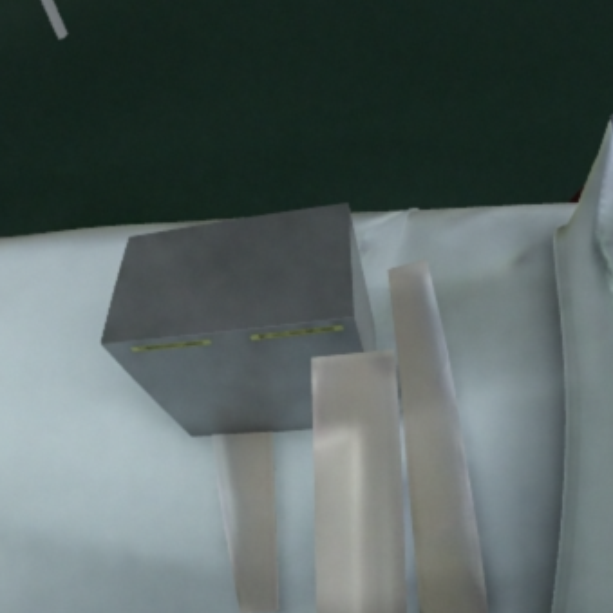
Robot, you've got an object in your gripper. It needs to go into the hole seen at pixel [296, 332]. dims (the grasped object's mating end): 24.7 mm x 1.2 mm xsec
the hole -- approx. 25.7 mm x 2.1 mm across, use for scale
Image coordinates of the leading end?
(352, 352)

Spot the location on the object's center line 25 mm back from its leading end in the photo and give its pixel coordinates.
(356, 433)

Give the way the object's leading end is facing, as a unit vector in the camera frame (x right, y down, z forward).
[-0.05, -0.84, 0.54]

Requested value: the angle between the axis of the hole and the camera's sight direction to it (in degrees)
57

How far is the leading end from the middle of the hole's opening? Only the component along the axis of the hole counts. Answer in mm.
15.8 mm

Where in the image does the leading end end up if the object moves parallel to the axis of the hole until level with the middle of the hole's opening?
(350, 309)

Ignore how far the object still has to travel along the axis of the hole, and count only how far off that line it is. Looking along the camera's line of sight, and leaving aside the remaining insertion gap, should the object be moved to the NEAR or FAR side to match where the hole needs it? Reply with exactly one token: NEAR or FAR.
FAR

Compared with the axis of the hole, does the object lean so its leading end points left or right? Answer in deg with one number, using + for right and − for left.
0

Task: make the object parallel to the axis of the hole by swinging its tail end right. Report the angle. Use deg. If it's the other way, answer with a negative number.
0

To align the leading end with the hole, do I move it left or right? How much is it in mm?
17.7 mm left

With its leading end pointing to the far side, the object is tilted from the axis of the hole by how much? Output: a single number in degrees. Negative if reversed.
-6

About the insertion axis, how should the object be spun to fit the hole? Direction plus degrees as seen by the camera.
CCW 5°
